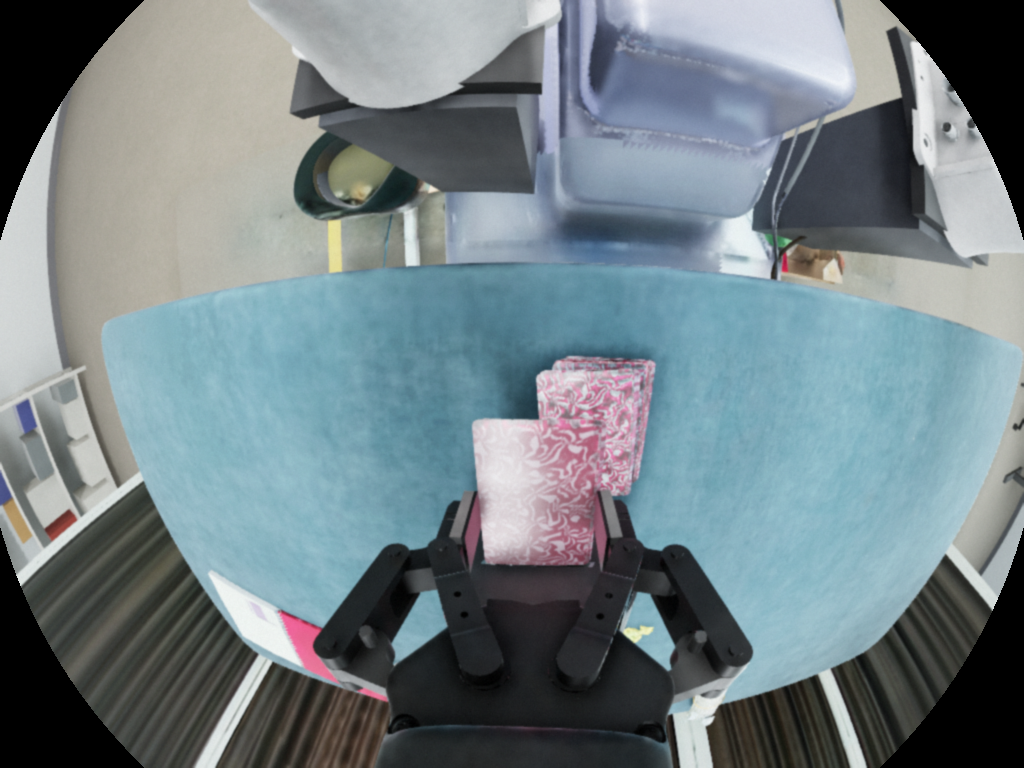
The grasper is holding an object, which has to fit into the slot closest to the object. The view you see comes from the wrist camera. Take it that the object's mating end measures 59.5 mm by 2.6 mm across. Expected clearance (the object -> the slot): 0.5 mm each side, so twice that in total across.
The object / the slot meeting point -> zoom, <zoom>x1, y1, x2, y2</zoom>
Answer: <zoom>400, 360, 640, 600</zoom>
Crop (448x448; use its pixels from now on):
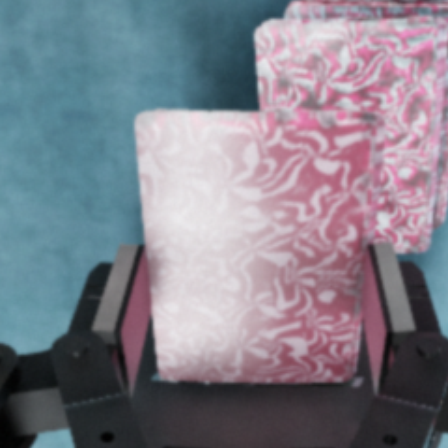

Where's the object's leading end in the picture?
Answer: (257, 382)

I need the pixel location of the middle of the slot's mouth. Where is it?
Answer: (257, 381)

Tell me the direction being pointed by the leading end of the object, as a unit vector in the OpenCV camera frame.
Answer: [0.02, 0.95, 0.31]

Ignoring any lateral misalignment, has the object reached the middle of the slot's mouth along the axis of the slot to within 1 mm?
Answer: no

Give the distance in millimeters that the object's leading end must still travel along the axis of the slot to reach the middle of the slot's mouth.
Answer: 3.3 mm

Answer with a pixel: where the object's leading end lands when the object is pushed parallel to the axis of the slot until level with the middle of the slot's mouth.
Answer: (257, 389)

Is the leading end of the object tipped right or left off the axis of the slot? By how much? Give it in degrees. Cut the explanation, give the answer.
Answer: 0°

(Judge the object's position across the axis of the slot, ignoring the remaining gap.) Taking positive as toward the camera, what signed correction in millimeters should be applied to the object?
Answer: -3.5 mm

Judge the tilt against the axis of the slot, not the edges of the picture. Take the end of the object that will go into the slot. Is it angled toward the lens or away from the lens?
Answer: Toward the lens

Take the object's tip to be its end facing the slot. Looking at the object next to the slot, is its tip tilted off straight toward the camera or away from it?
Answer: Its tip is tilted off toward the camera.

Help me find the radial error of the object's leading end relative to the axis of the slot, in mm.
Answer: 3.5 mm
